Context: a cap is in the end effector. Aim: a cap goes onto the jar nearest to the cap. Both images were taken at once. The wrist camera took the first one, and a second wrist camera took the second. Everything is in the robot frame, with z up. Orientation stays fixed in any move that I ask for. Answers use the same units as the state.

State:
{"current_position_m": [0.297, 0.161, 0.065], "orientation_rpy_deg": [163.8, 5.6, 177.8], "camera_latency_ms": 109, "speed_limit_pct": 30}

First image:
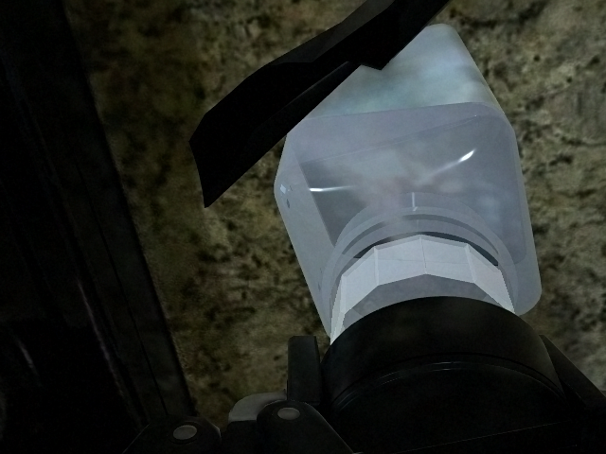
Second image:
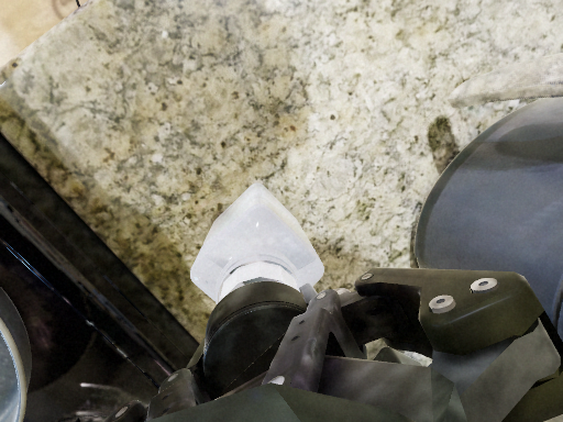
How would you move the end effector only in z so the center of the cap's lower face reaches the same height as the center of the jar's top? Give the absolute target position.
[0.297, 0.161, 0.053]

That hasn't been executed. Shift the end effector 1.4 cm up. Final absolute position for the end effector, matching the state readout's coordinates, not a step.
[0.297, 0.161, 0.079]

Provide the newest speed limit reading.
30%
